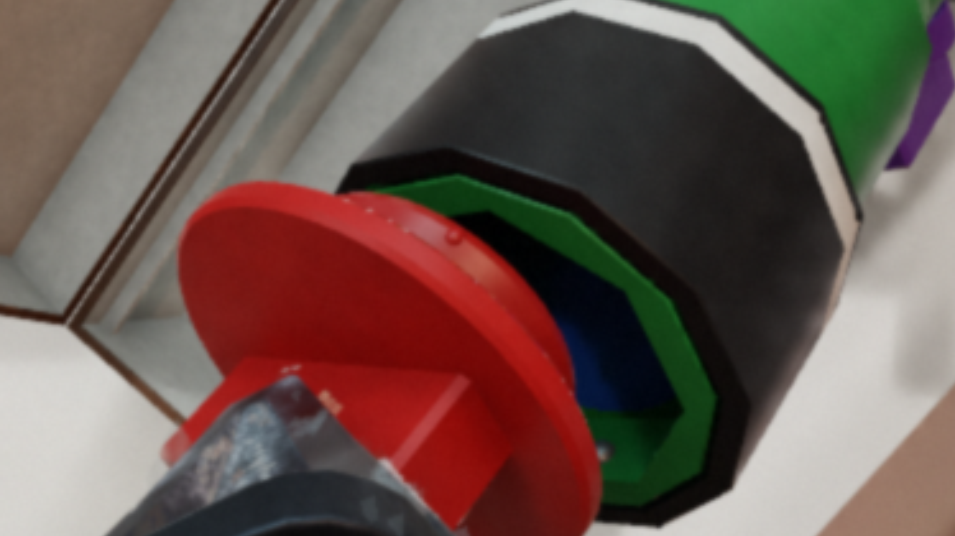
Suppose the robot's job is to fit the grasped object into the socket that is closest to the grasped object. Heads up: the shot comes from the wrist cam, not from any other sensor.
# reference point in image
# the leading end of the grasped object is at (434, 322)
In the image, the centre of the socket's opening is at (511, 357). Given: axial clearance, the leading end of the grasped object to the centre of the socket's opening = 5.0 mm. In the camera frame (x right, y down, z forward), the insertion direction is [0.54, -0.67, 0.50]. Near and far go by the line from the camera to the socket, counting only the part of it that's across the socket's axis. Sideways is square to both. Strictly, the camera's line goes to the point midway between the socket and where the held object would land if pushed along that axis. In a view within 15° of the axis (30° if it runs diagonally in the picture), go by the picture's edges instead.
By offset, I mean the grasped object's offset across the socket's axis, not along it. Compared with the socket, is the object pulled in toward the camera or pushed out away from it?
Pulled in
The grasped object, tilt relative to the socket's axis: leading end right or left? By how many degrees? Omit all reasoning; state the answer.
0 degrees
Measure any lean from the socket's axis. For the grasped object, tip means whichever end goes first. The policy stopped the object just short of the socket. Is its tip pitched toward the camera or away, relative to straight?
Its tip is pitched toward the camera.
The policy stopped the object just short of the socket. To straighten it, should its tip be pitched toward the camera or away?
Its tip should be pitched away from the camera.
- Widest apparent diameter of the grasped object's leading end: 341 px
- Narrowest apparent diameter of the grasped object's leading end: 174 px
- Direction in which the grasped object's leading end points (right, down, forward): [0.57, -0.70, 0.44]
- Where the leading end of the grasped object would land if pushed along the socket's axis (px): (456, 297)
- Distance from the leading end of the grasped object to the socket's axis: 10.3 mm
